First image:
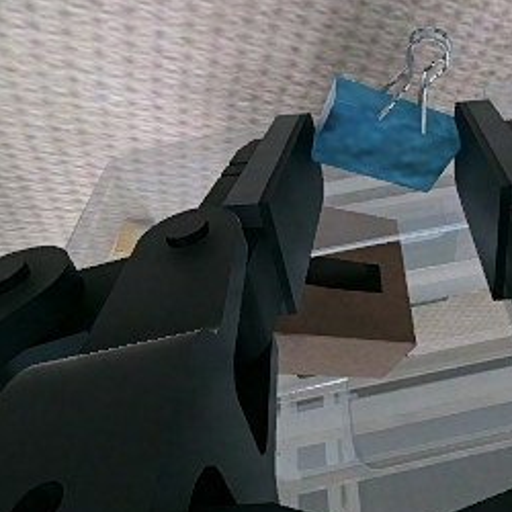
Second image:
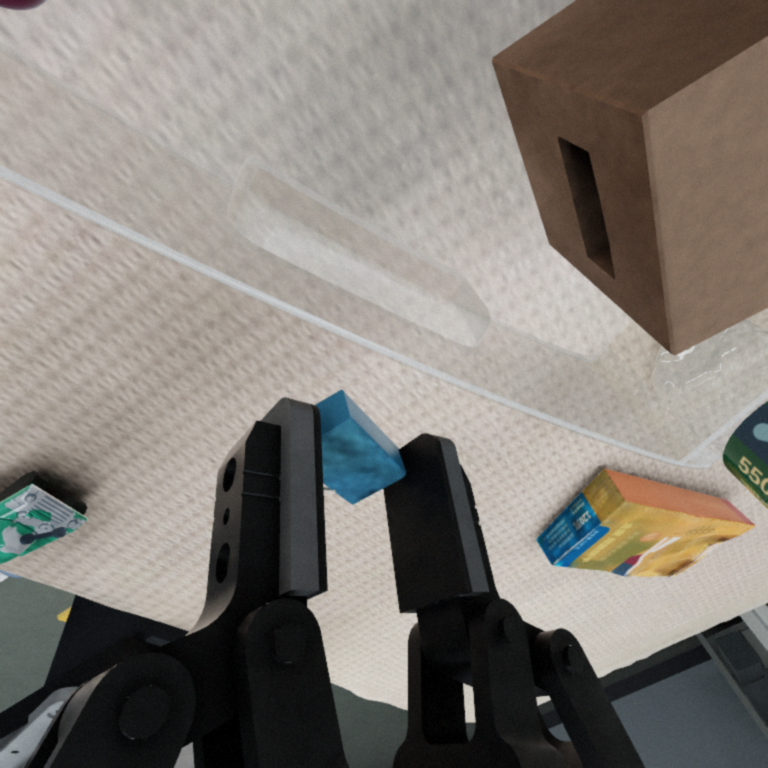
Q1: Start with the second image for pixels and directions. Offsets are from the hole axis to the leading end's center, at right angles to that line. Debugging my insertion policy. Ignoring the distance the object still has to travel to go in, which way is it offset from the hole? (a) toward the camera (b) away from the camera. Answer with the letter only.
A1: b
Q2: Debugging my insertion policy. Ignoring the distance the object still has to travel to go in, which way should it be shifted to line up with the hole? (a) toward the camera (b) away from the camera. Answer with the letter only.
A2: a
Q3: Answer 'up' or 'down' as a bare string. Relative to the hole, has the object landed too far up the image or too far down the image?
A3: down
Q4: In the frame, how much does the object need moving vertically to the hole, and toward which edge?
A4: 19.5 mm, toward the top edge
